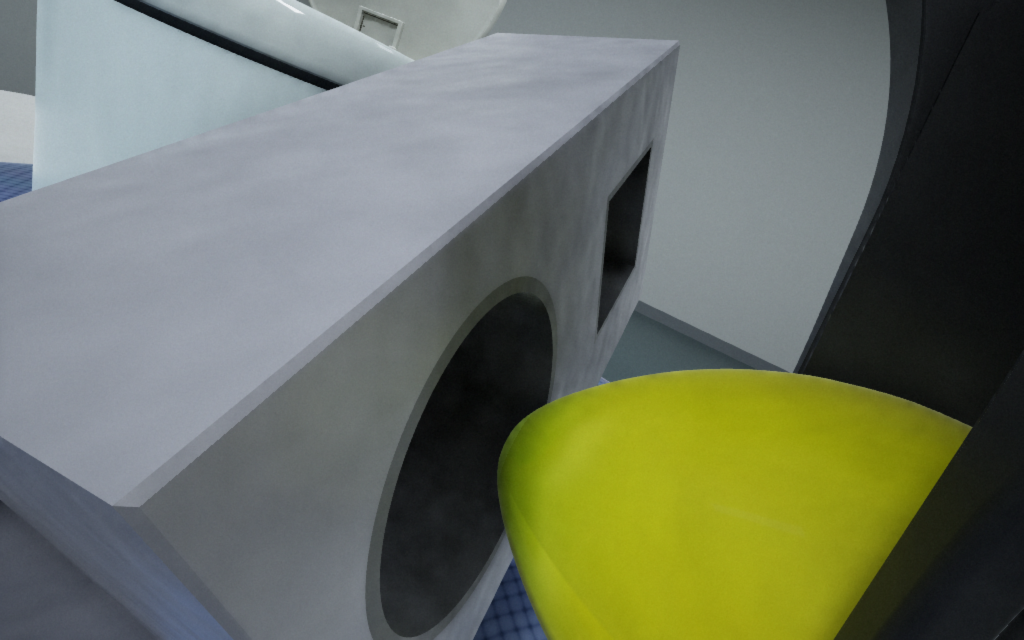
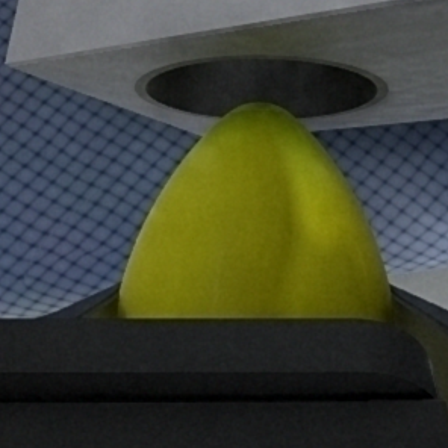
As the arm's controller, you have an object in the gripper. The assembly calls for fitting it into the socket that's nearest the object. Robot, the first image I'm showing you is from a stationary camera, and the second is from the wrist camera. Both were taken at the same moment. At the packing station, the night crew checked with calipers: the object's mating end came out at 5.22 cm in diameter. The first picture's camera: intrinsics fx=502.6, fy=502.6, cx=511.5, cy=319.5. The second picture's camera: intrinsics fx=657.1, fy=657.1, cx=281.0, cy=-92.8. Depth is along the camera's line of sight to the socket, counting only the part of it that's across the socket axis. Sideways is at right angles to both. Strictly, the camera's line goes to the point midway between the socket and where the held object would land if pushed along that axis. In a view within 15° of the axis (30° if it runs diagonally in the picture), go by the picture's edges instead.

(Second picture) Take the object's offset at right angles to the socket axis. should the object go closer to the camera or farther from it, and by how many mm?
farther from the camera, 3.6 mm
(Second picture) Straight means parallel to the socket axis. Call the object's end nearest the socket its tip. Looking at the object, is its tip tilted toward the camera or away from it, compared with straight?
toward
